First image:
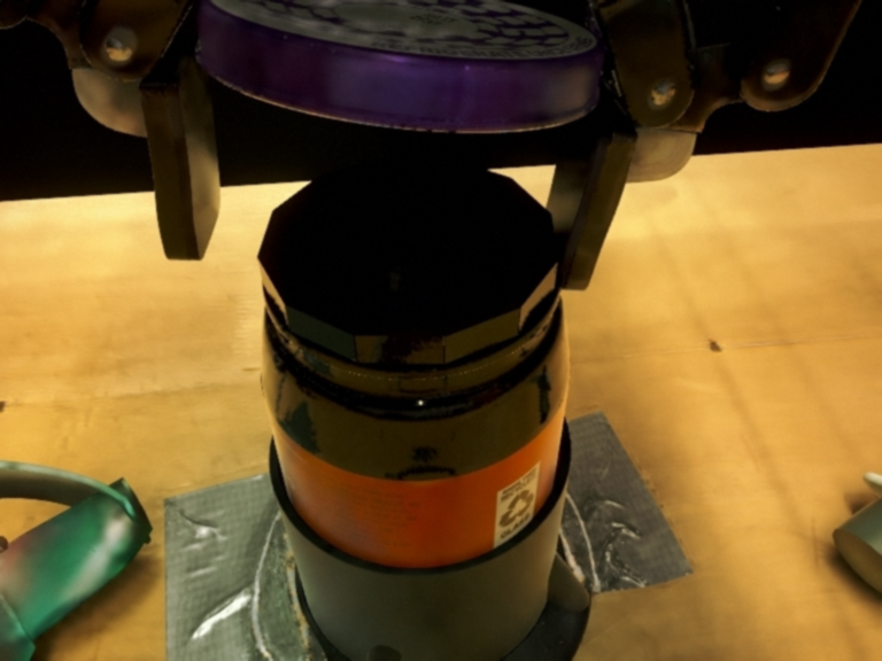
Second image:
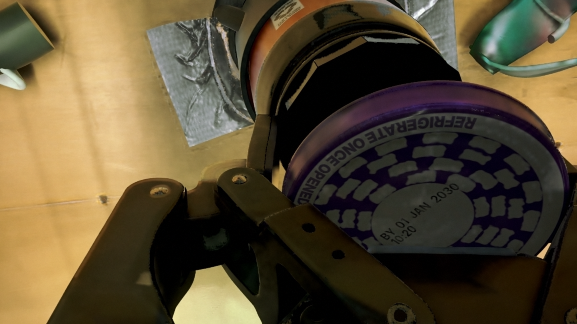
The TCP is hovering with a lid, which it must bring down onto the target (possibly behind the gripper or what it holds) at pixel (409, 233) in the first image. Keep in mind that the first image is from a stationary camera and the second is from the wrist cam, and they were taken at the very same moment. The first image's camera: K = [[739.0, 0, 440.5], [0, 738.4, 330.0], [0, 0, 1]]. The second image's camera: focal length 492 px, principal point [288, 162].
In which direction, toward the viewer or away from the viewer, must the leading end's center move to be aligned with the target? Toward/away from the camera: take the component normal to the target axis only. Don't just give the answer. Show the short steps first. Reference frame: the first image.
The first image: leading end at [402, 68], target at [409, 233]
The second image: leading end at [415, 197], target at [378, 137]
Let g be the gap along the axis, d the offset away from the first image's camera, and s the offset to the right in the first image
s ≈ 0.1 mm
In the first image it looks 27.8 mm out along the axis: 0.8 g + 0.6 d = 27.8
In the second image it looks -1.0 mm across the axis (right is positive): -0.56 d - 0.83 s = -1.0
Solving: g = 33.5 mm, d = 1.6 mm
Answer: Toward
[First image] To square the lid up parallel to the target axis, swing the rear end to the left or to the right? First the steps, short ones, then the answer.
Leading end at [402, 68]
10 mm back along its center line: [407, 5]
If it were straight, that would be at [399, 8]
The difference has a component of 8.3 px to the right
At about 6.19 px/mm, that's 8.3 / 6.19 = 1.3 mm
Its rear end leans asin(1.3 / 10) = 7° that way, so its leading end points to the left
Answer: Left
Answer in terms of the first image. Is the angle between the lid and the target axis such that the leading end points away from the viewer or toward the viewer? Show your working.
If it were straight, the lid would be seen about 65° from end-on
It's seen about 77° from end-on
Its rear end leans 77 - 65 = 12° away from the viewer, so its leading end points toward the viewer
Answer: Toward
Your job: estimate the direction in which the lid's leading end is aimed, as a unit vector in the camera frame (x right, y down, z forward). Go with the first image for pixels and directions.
[-0.12, 0.84, 0.53]
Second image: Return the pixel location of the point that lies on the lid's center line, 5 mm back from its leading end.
[419, 211]
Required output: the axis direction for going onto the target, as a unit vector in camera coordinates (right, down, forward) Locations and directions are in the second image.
[-0.12, -0.45, 0.88]
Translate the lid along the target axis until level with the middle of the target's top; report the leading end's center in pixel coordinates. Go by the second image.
[378, 141]
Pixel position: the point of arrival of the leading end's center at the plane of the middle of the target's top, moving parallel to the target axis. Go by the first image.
[409, 229]
